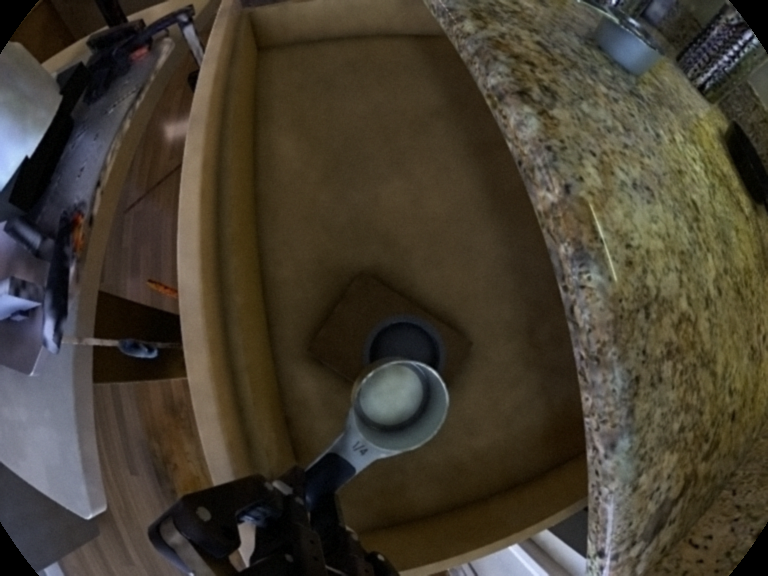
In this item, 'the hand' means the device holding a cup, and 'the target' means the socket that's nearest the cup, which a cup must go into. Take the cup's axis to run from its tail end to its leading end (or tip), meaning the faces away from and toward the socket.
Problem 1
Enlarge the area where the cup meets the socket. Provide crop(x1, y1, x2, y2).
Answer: crop(260, 320, 470, 530)
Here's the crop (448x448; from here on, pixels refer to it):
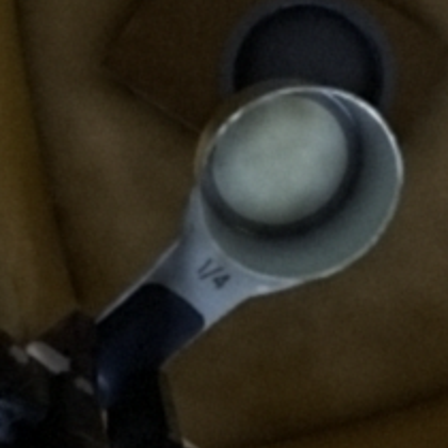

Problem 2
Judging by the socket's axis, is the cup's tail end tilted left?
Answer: no

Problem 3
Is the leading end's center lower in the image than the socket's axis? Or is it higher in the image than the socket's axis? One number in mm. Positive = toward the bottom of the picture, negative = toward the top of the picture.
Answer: +26

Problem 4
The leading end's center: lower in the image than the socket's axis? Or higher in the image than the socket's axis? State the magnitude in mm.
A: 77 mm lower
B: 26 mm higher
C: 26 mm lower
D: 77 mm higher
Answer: C

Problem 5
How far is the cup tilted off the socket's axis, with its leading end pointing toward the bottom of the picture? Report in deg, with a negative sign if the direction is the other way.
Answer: -11

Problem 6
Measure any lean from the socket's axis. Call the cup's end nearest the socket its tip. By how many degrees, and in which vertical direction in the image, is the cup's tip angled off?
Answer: 11° up
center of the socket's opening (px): [309, 76]
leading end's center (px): [281, 160]
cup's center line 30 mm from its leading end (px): [307, 195]
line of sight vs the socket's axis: 9°
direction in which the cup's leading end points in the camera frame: [-0.21, 0.01, 0.98]

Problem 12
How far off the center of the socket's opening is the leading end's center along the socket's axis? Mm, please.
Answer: Can't tell exactly when looking along the axis: probably 26 to 52 mm. A look from the side would settle it.
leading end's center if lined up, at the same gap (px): [330, 77]
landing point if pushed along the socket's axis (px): [268, 147]
